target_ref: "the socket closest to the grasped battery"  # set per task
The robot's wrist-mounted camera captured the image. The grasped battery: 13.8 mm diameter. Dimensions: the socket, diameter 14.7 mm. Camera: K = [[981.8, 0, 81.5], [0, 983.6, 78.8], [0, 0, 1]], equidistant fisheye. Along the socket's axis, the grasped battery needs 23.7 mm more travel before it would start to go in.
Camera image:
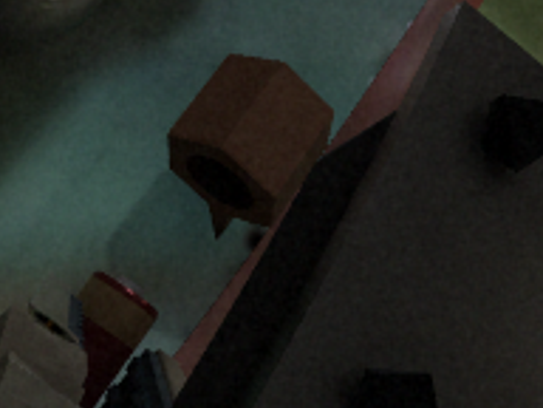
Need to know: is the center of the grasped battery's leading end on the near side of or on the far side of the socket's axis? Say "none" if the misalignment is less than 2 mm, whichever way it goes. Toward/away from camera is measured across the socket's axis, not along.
Far side
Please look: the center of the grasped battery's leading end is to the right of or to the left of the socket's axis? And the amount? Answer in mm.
1.4 mm left
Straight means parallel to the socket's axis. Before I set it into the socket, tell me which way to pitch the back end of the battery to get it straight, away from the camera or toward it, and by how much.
Toward the camera by 10°
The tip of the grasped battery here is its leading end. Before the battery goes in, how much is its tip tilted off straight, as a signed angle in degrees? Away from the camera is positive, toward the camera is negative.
-10°
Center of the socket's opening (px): [219, 182]
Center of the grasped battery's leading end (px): [133, 283]
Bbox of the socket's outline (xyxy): [185, 154, 253, 209]
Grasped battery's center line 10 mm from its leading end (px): [100, 330]
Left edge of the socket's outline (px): [186, 157]
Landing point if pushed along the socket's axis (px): [208, 183]
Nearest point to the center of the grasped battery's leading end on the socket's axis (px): [142, 284]
